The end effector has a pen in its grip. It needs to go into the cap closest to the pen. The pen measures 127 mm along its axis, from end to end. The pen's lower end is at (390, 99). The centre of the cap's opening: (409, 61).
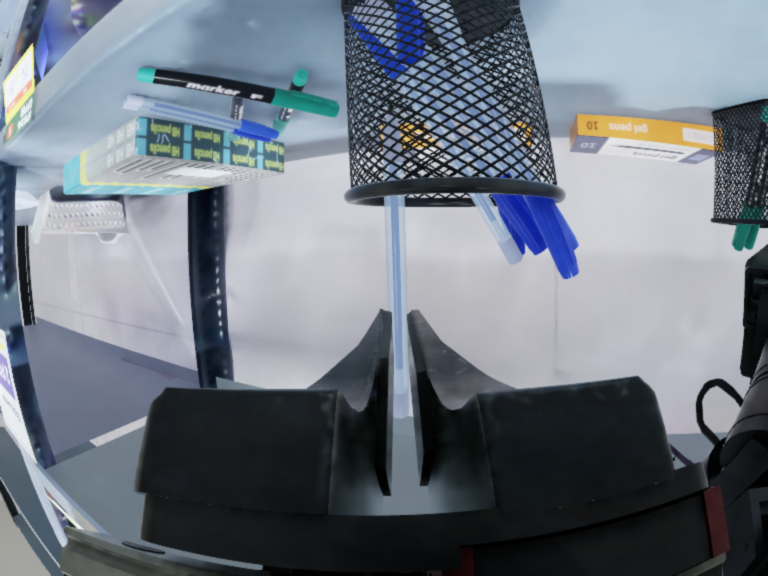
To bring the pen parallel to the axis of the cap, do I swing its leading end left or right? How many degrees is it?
1° right
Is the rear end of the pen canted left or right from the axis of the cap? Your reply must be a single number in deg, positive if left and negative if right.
-1
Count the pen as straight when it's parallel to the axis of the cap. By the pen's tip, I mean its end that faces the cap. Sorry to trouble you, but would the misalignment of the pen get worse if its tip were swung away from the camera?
No
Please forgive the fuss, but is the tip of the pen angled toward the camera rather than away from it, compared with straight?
Yes
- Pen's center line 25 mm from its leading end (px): (392, 163)
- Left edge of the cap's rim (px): (399, 61)
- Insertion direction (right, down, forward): [-0.02, -0.99, -0.16]
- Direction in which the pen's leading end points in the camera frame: [-0.04, -0.98, -0.21]
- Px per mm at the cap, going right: 2.6
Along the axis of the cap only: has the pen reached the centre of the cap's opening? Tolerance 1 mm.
No
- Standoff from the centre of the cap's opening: 16.3 mm
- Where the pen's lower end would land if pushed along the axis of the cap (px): (389, 60)
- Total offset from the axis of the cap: 7.6 mm
